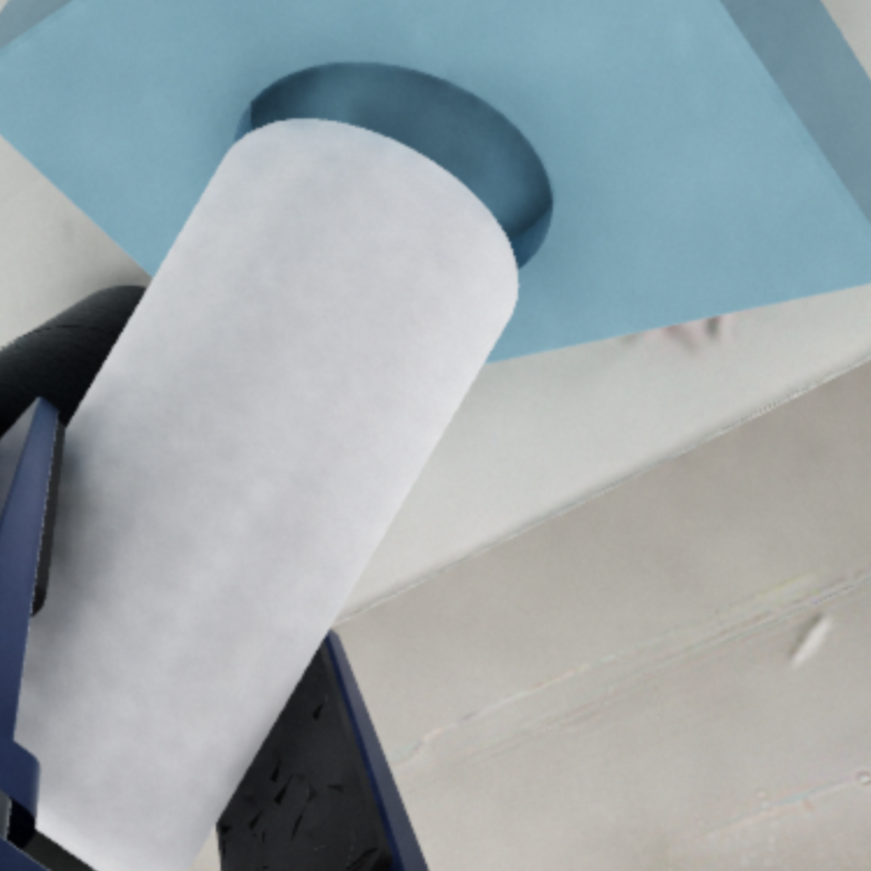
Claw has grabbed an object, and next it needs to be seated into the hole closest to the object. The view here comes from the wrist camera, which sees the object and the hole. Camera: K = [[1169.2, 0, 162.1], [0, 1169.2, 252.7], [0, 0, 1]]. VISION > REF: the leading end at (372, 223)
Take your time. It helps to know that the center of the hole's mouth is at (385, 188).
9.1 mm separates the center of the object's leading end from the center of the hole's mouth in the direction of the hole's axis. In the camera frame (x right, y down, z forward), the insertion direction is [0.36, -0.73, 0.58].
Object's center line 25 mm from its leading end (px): (307, 333)
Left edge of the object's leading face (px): (239, 157)
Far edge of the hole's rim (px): (351, 280)
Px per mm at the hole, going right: 5.6
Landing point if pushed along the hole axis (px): (385, 187)
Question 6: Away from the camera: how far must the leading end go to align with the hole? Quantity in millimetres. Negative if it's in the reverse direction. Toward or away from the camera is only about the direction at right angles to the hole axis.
+0.4
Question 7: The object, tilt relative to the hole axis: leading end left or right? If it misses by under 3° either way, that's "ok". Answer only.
Right
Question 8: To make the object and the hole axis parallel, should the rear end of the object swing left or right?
Right
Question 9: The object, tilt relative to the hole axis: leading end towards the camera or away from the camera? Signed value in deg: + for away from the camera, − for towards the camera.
-7.7
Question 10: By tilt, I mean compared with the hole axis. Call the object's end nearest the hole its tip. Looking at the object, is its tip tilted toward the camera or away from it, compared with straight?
toward
